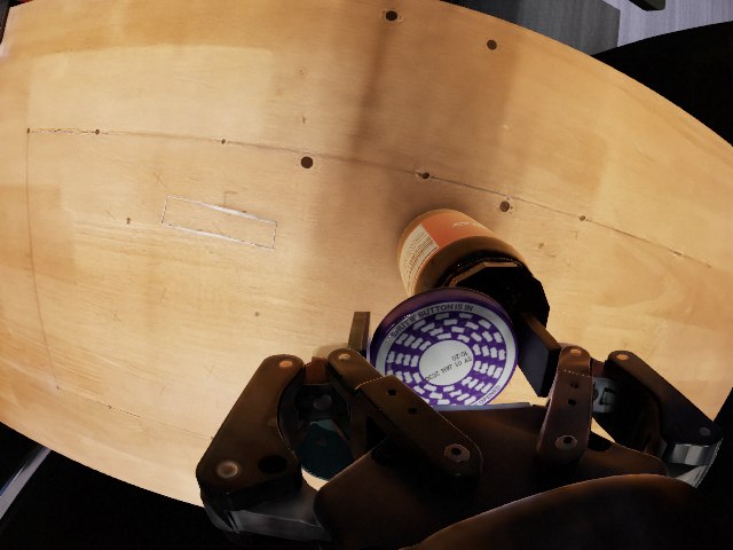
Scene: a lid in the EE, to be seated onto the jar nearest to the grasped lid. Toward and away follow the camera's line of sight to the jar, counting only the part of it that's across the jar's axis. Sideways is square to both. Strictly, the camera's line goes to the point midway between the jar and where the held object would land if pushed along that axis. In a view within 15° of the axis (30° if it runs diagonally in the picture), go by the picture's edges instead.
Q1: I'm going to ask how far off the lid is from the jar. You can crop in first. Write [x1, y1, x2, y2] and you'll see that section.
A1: [220, 140, 630, 550]
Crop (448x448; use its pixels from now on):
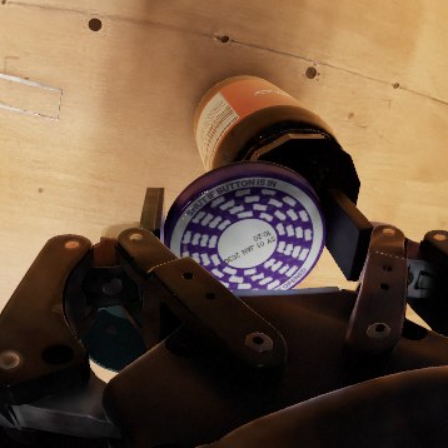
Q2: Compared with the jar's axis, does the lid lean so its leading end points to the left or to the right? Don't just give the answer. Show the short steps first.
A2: Leading end at [244, 234]
10 mm back along its center line: [248, 248]
If it were straight, that would be at [250, 247]
The difference has a component of 1.6 px to the left
At about 2.56 px/mm, that's 1.6 / 2.56 = 0.6 mm
Its tail end leans asin(0.6 / 10) = 3° that way, so its leading end points to the right
=> right
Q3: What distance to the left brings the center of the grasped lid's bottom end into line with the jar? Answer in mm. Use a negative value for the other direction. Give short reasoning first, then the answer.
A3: Leading end at [244, 234], jar at [300, 201]
Gap along the axis ≈ 12.6 mm
Pushed straight on, it lands at [239, 219]
Its miss has a component of 62.6 px to the left
Scale that way ≈ 2.27 px/mm
Offset = 62.6 / 2.27 = 27.6 mm
=> -27.6
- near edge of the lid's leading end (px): [205, 172]
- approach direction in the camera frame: [-0.02, -0.32, 0.95]
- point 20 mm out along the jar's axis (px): [316, 223]
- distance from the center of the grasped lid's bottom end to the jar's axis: 28.7 mm
